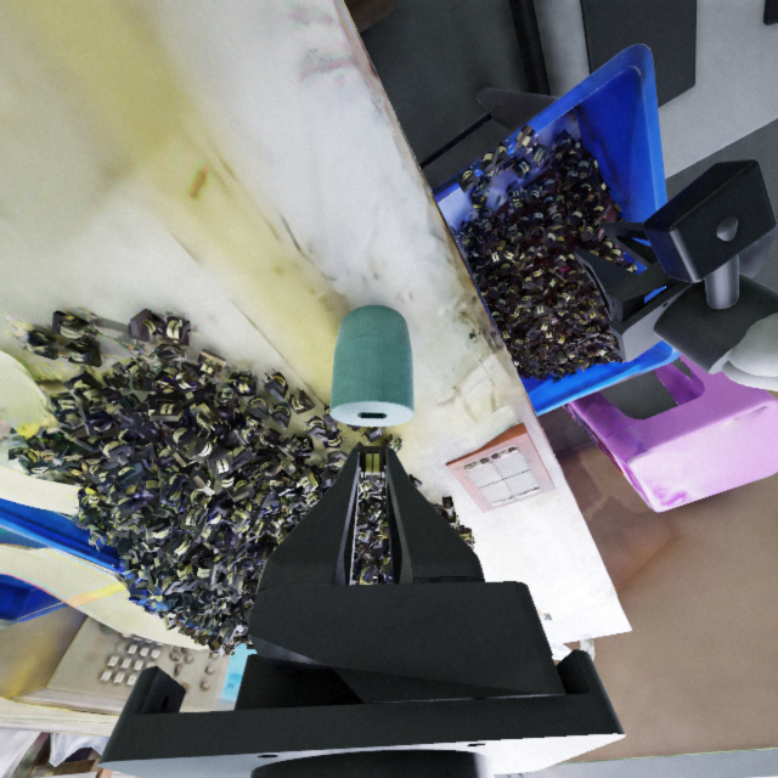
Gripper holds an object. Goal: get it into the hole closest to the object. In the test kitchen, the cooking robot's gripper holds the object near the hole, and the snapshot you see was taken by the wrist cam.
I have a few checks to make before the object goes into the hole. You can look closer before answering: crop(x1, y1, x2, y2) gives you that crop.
crop(320, 360, 450, 490)
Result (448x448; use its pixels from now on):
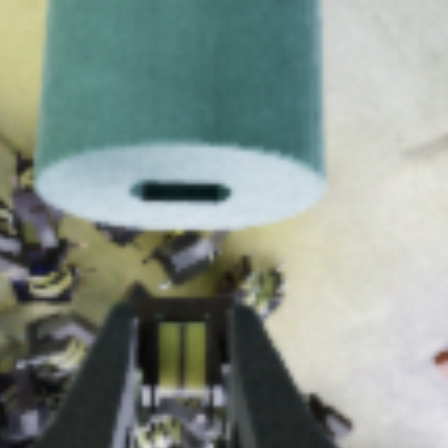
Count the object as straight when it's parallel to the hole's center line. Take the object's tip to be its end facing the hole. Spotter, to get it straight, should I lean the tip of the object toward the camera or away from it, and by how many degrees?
Toward the camera, 8.2°
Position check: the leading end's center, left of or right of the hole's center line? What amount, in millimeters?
0.7 mm right
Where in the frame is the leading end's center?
(183, 300)
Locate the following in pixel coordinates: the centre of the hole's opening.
(180, 192)
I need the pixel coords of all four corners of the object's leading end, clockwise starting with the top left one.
(132, 296), (233, 297), (232, 305), (132, 304)
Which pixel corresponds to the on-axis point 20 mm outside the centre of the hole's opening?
(177, 322)
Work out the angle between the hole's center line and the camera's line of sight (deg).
72.8
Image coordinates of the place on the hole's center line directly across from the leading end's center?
(178, 298)
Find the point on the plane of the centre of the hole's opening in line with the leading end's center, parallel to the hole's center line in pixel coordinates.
(185, 196)
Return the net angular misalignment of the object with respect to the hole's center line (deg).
8.2
